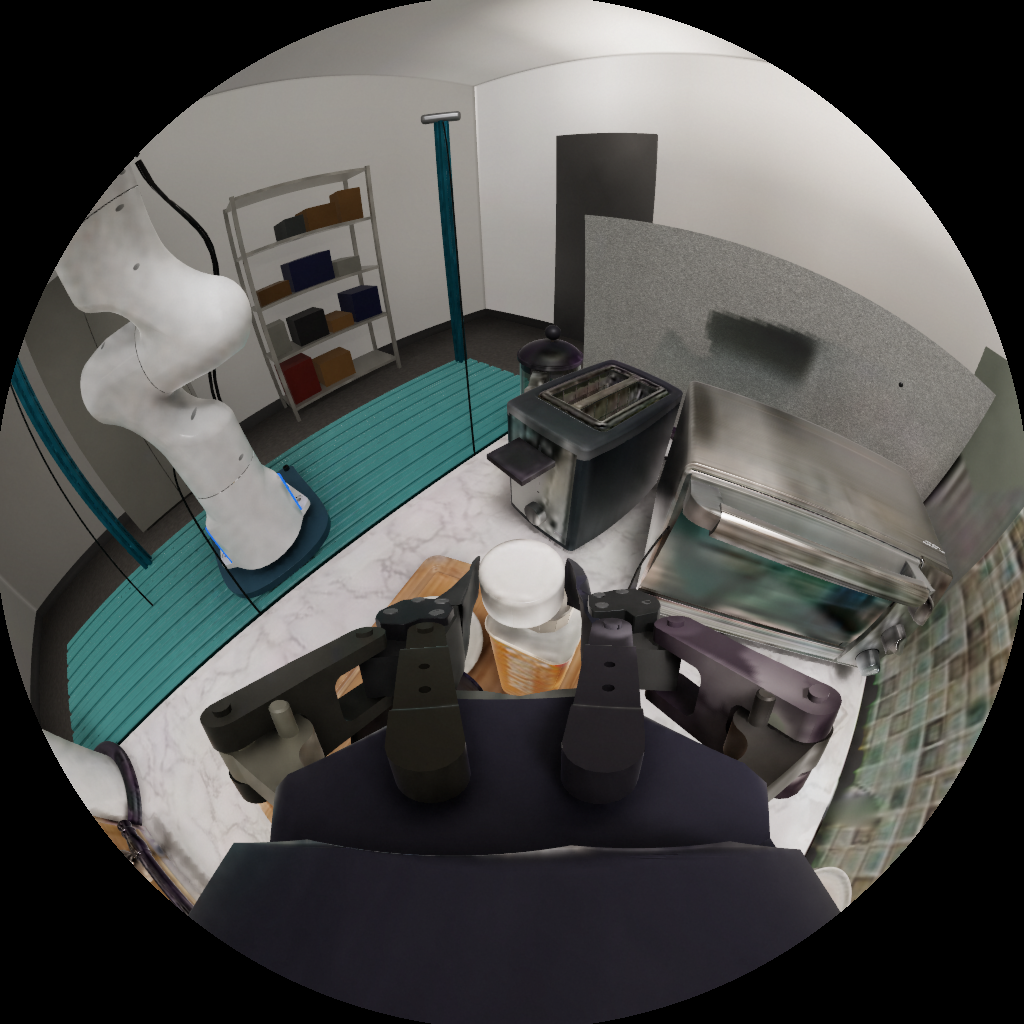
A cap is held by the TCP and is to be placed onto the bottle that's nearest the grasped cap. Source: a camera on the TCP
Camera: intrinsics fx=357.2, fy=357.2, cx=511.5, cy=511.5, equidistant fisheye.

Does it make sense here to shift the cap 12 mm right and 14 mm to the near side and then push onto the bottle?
No. That move goes the wrong way. Tilt the cap's top 7° to the near side, pivoting on its bottom. Move the cap 12 mm right and 14 mm to the far side. Then guide it straight on.
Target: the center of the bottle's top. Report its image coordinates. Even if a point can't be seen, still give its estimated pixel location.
[545, 593]
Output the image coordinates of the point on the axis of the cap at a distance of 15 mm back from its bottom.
[522, 576]
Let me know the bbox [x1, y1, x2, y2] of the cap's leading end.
[482, 563, 563, 629]
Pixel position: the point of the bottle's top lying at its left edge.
[514, 592]
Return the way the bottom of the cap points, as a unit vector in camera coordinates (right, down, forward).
[0.04, 0.76, 0.65]
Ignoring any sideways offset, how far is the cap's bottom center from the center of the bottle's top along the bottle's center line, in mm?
23 mm
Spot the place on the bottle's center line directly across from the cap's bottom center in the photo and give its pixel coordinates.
[547, 573]
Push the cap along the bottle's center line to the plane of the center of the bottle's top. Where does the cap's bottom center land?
[522, 613]
